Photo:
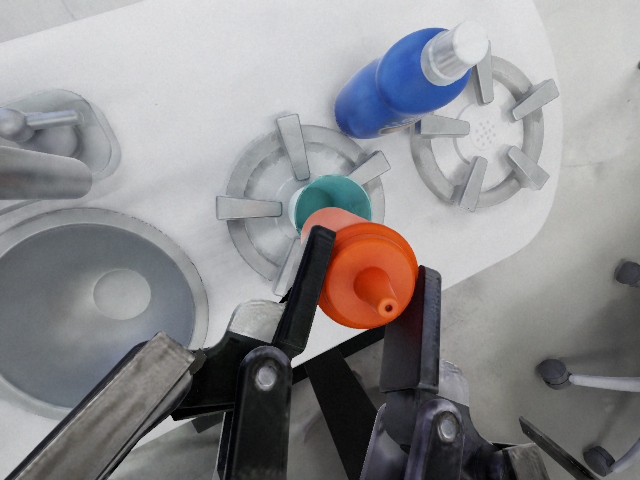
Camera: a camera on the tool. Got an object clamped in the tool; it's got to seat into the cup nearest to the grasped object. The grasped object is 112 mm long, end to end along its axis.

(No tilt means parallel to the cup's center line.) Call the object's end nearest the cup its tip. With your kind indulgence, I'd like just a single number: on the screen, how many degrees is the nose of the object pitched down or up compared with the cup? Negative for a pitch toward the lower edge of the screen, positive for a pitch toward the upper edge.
+4°

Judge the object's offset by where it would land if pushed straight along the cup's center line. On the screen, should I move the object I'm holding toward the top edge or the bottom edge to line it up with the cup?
top

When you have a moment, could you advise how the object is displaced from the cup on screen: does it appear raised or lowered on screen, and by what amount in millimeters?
Lowered, 12.9 mm

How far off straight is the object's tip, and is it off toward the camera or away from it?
7°, away from the camera
